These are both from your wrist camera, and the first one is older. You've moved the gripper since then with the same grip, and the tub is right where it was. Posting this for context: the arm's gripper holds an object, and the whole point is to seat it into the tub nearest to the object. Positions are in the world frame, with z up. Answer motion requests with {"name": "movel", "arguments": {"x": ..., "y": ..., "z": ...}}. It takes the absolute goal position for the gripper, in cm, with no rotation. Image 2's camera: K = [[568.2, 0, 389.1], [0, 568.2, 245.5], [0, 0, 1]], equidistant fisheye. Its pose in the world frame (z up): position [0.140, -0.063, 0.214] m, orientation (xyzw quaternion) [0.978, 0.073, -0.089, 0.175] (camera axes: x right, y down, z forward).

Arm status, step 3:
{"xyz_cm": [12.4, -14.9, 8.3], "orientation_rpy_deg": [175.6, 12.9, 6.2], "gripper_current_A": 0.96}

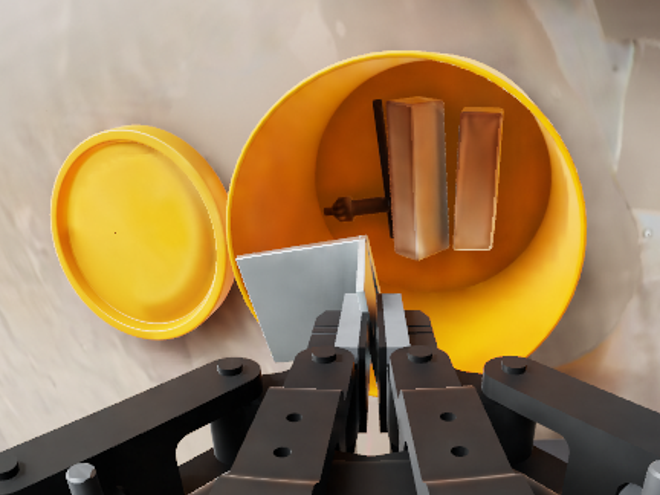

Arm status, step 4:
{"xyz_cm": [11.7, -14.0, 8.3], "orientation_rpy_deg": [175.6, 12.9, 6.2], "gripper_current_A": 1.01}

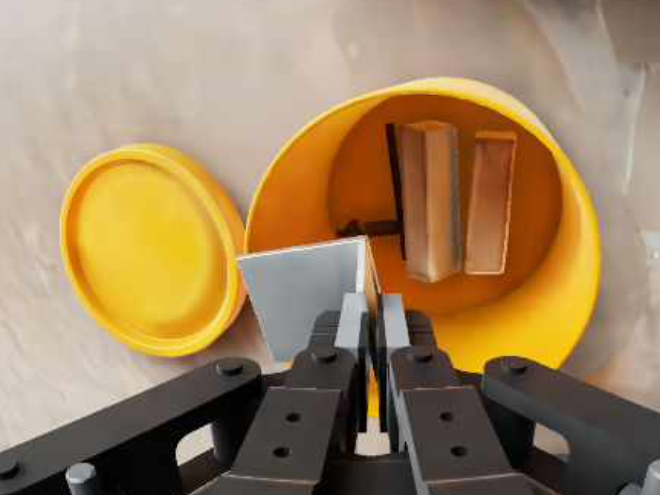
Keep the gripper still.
{"name": "movel", "arguments": {"x": 11.7, "y": -14.0, "z": 8.3}}
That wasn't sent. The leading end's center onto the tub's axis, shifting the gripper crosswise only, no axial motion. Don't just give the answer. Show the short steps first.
Now at [11.7, -14.0, 8.3]
Move by [2.9, 1.2, 0.0]
x: 11.7 + 2.9 = 14.6
y: -14.0 + 1.2 = -12.8
z: 8.3 + 0.0 = 8.3
Answer: {"name": "movel", "arguments": {"x": 14.6, "y": -12.8, "z": 8.3}}
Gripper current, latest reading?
1.01 A
